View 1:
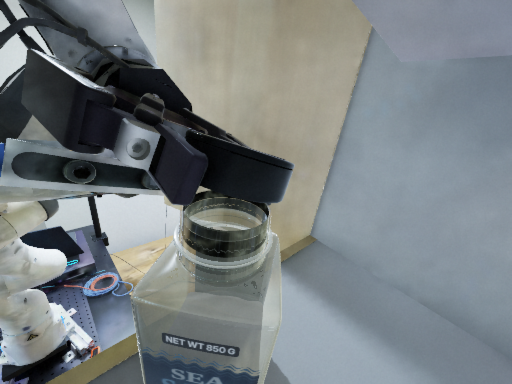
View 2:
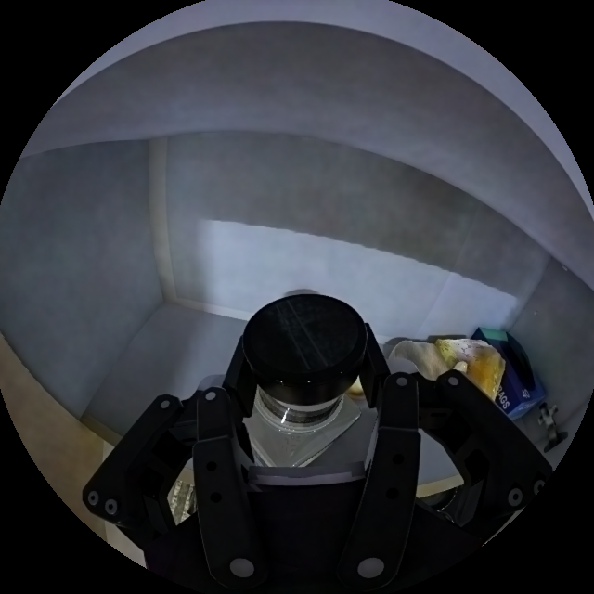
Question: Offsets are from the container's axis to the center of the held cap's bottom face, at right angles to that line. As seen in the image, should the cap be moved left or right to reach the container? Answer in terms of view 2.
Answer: Right
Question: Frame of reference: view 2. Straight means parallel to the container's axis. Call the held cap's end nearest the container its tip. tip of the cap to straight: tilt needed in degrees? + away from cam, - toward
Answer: -3.8°
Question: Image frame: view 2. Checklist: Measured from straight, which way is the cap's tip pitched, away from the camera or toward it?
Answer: The tip is pitched 3.8° away from the camera.
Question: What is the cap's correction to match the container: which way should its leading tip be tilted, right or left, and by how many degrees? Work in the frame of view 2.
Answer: Left, 13.6 degrees
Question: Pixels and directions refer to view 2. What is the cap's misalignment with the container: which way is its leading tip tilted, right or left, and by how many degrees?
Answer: Right, 13.6 degrees
